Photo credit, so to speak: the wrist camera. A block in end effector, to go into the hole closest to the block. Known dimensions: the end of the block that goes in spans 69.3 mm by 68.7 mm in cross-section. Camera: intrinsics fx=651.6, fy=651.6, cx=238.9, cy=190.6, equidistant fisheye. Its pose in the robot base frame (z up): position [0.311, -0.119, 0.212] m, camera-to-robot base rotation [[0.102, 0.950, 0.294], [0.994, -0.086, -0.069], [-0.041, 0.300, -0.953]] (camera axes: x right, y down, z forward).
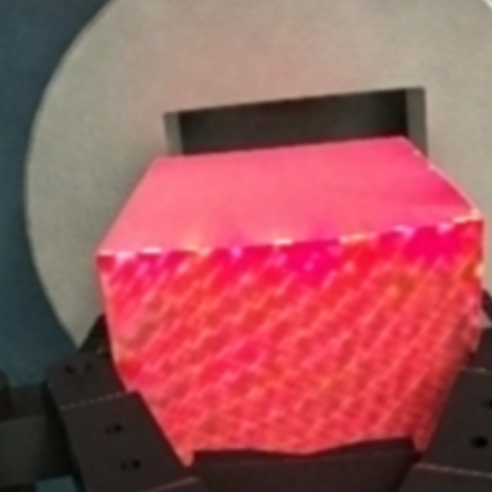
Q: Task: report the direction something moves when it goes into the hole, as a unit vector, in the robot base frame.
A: [0.00, 0.00, -1.00]
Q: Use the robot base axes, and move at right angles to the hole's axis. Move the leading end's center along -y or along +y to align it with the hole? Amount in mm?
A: +y, 5.3 mm
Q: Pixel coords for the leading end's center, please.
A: (288, 266)
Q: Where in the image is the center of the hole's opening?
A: (304, 226)
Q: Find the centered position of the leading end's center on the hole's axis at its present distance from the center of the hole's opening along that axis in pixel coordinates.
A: (304, 227)
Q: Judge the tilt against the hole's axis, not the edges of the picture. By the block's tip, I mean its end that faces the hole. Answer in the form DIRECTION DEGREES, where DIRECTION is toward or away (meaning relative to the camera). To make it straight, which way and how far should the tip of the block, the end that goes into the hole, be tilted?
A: toward 2
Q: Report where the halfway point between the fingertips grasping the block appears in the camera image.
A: (293, 318)
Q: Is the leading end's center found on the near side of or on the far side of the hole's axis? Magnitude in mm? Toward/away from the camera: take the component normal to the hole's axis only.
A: Far side, 11.1 mm
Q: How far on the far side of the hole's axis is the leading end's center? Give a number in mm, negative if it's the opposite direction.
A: 11.1
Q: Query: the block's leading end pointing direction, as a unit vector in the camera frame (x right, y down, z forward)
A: [0.04, -0.27, 0.96]
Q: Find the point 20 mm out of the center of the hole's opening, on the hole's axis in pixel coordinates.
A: (308, 254)
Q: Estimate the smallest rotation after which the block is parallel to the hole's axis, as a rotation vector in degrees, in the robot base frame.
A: [0, 2, 0]
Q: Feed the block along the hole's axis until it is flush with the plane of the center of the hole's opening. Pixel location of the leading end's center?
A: (288, 264)
